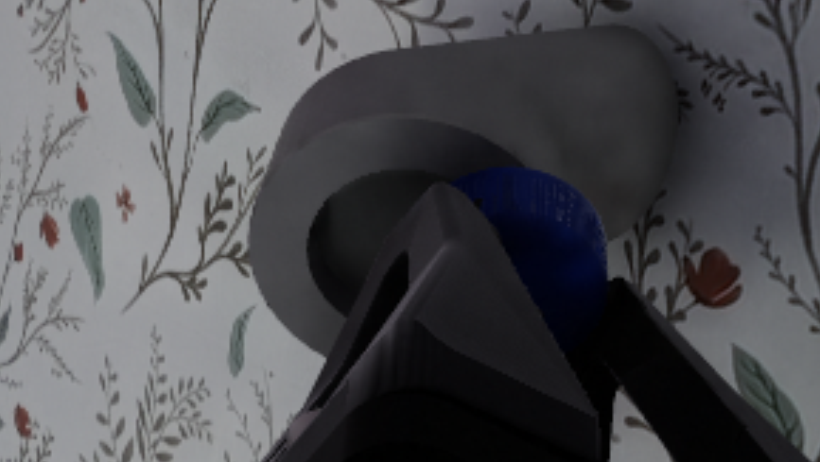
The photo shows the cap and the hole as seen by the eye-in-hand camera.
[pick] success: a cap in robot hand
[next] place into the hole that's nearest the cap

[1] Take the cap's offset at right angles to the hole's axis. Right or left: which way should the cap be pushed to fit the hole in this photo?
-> It should be pushed to the left.
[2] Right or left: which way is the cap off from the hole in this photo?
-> It's off to the right.
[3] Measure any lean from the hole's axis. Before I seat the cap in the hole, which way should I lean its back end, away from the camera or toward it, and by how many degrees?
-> Toward the camera, by 4 degrees.
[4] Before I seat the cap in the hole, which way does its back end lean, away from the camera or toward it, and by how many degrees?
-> Away from the camera, by 4 degrees.
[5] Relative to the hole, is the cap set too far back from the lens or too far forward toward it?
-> Too far forward toward the lens, 5 mm.
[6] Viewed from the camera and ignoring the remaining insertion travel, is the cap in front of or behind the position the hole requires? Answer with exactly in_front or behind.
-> in_front
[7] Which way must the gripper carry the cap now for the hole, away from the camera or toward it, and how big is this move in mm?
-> Away from the camera, 5 mm.
